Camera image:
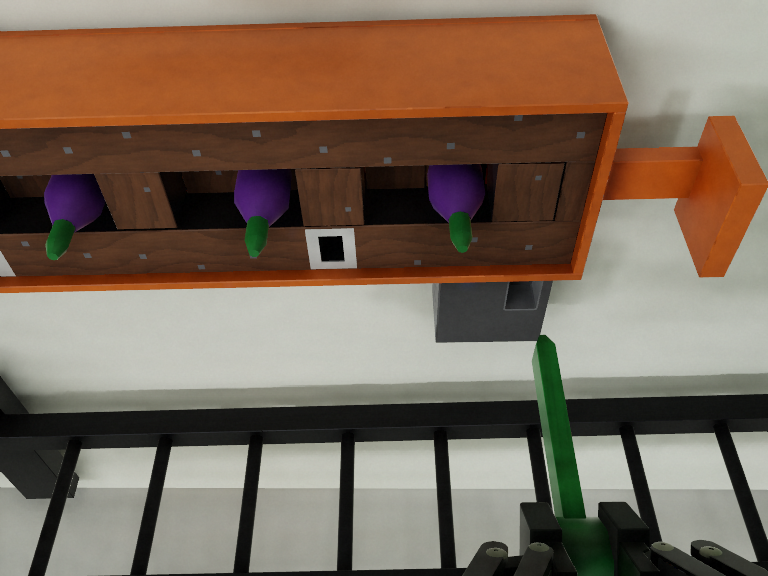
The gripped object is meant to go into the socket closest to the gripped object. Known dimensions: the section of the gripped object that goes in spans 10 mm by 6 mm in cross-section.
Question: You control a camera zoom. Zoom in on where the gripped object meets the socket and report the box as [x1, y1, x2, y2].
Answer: [430, 190, 690, 450]
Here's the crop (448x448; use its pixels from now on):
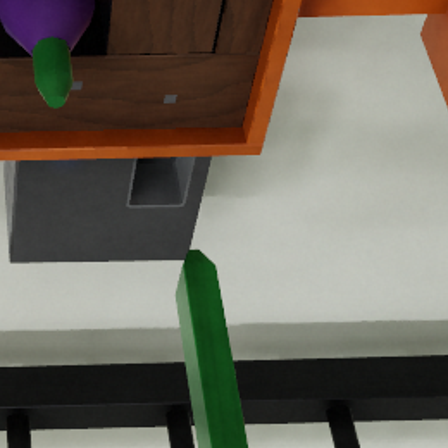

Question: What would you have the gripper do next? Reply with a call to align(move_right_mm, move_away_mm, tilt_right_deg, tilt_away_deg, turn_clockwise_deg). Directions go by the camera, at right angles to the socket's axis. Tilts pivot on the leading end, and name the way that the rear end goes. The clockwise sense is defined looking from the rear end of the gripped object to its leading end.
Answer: align(-3.3, 2.3, 1, 0, 0)
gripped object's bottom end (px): (191, 258)
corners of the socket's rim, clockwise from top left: (137, 157), (192, 156), (182, 204), (129, 205)
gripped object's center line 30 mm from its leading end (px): (215, 401)
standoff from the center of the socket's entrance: 21 mm
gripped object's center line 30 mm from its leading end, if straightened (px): (217, 401)
